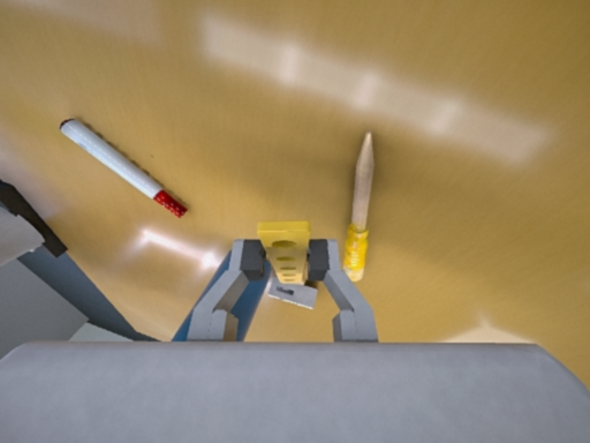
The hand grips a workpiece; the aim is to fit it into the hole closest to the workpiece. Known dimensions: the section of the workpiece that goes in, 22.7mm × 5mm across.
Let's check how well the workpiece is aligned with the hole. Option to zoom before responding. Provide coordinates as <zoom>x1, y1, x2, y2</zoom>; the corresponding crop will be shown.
<zoom>220, 210, 340, 330</zoom>
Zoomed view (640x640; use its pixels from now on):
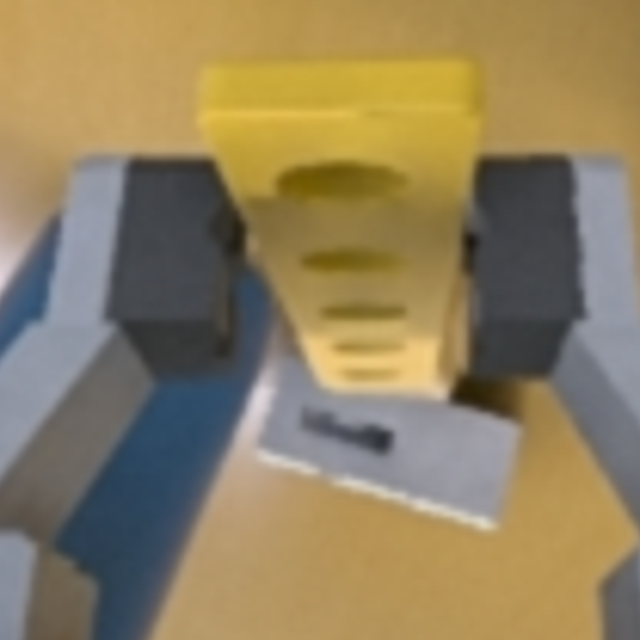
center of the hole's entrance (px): (346, 429)
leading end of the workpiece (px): (375, 374)
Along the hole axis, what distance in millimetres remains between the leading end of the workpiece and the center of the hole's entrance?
Hard to tell from nearly end-on: roughly 35 to 66 mm. A look from the side would help.
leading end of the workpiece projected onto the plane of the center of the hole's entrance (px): (382, 414)
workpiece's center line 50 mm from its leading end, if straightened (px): (366, 323)
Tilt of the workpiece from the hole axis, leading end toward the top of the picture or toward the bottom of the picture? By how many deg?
up, 1°
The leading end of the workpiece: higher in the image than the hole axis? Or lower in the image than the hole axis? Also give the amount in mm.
higher, 4 mm
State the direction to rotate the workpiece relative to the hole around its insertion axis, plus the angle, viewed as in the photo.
clockwise, 16°
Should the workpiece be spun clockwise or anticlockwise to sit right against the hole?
clockwise
